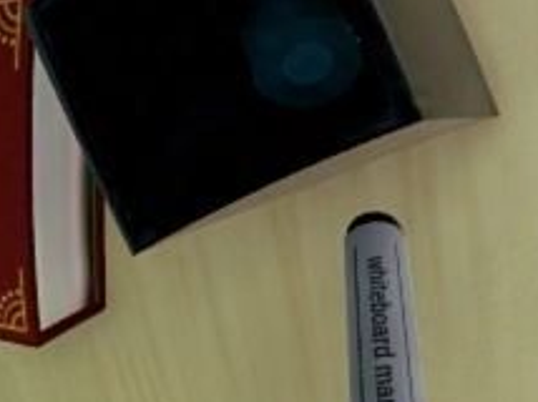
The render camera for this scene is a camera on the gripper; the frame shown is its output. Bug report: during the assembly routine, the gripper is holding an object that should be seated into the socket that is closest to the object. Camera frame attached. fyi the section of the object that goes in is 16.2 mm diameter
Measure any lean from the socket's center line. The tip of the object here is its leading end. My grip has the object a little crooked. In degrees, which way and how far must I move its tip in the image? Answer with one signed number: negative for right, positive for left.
10°

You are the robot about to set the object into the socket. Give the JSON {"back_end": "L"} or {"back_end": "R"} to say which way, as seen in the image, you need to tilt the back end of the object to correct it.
{"back_end": "R"}

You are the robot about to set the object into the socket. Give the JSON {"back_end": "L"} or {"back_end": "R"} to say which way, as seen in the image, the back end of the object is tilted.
{"back_end": "L"}

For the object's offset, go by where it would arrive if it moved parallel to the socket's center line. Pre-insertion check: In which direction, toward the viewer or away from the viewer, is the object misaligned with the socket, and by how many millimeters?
Away from the viewer, 6 mm

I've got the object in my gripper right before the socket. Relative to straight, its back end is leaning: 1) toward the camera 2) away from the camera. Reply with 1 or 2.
1

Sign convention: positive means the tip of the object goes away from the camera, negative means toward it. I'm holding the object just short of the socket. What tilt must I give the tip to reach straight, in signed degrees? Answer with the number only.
-7
